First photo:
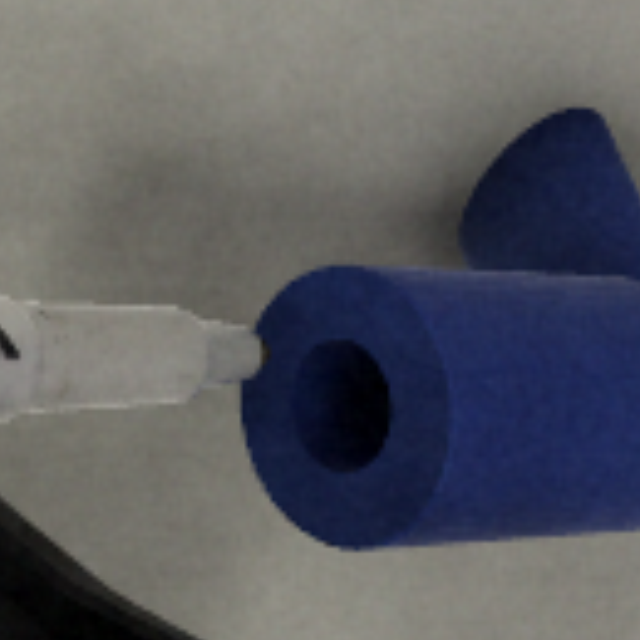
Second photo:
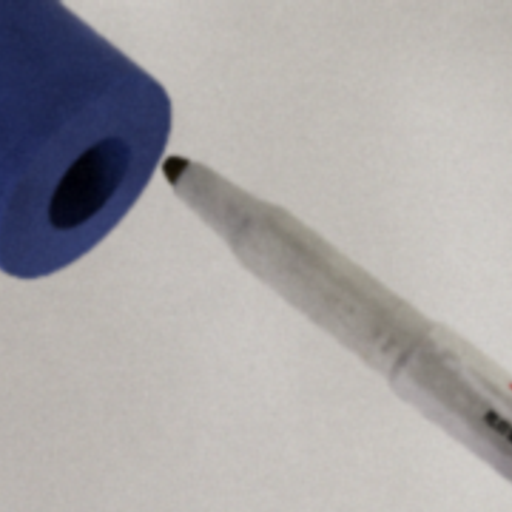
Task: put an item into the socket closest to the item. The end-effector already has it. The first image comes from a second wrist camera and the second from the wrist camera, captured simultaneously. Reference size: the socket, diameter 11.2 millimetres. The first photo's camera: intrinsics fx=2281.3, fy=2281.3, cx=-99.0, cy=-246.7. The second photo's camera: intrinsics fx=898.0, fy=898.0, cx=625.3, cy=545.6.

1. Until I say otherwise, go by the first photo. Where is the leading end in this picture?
x=263, y=352
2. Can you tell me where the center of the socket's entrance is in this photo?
x=340, y=405
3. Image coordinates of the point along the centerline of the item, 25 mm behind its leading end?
x=58, y=356
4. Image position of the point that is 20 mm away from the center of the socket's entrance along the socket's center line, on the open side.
x=181, y=407
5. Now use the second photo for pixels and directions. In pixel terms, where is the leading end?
x=166, y=161
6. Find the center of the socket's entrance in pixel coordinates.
x=90, y=183
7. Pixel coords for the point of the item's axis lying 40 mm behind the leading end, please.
x=476, y=401
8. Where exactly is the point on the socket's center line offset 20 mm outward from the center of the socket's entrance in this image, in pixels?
x=265, y=316
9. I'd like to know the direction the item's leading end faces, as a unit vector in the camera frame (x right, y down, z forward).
[-0.77, -0.59, -0.23]
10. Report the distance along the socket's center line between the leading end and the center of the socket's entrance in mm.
2.4 mm
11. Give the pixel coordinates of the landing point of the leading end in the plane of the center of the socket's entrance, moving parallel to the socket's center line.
x=145, y=145
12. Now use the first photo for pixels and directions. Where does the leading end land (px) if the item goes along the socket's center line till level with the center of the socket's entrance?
x=282, y=352
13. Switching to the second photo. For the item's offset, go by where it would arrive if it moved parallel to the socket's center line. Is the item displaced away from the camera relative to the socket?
Yes
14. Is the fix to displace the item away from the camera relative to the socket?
No
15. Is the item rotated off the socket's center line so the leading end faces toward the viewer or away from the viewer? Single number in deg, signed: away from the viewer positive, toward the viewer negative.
1
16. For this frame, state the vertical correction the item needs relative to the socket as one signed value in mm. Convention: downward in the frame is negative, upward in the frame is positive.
-6.5 mm
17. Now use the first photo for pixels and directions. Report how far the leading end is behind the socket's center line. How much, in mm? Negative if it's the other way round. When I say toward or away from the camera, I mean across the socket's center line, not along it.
6.5
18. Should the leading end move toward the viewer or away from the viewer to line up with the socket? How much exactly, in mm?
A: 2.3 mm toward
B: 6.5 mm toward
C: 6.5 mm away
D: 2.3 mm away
B
